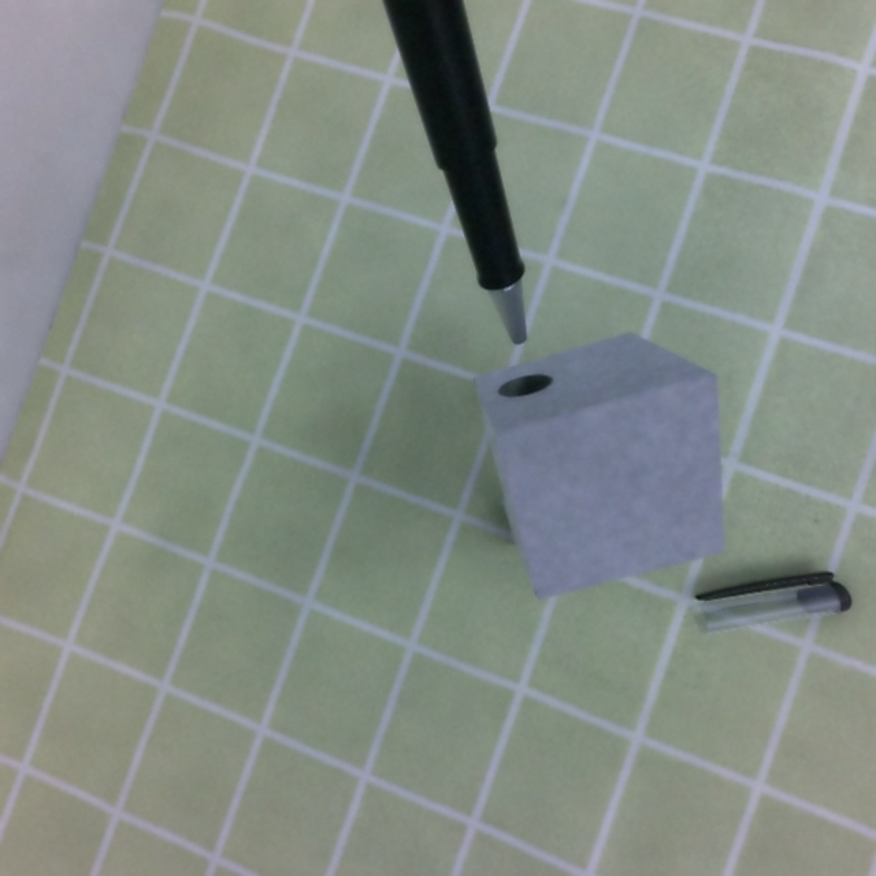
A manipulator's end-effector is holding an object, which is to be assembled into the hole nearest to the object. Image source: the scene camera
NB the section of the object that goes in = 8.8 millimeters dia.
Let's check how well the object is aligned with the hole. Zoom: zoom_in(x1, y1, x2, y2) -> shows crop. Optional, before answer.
zoom_in(380, 200, 640, 460)
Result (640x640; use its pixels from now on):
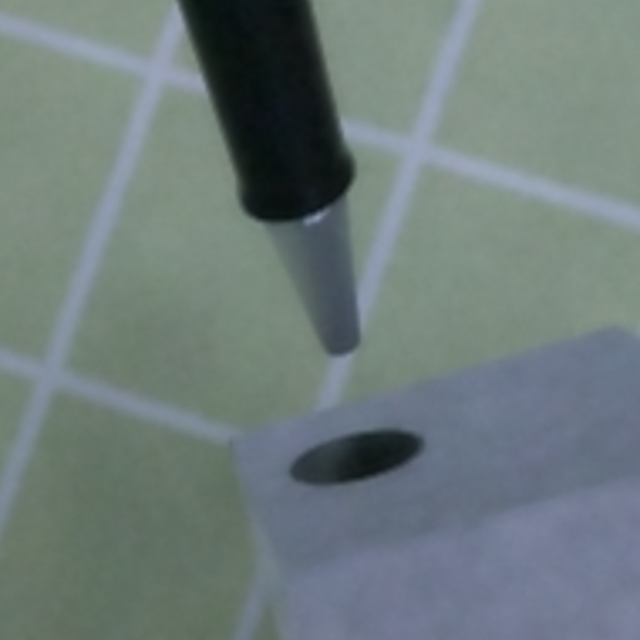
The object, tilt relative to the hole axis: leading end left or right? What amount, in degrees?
right, 3 deg
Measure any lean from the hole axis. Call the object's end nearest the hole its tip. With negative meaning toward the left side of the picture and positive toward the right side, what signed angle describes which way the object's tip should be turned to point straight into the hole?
-3°
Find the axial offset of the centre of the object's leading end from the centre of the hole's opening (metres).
0.0088 m
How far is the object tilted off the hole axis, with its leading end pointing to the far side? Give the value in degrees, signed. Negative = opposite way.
24
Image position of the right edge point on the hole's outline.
(418, 442)
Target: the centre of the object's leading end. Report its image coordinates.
(342, 344)
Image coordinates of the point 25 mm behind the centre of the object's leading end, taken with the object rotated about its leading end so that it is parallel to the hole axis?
(273, 18)
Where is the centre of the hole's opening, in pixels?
(356, 456)
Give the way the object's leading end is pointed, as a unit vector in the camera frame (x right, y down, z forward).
[0.34, 0.60, 0.72]
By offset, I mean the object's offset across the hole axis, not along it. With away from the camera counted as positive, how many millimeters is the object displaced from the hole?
2.5 mm
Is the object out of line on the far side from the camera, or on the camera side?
On the far side from the camera, 2.5 mm.
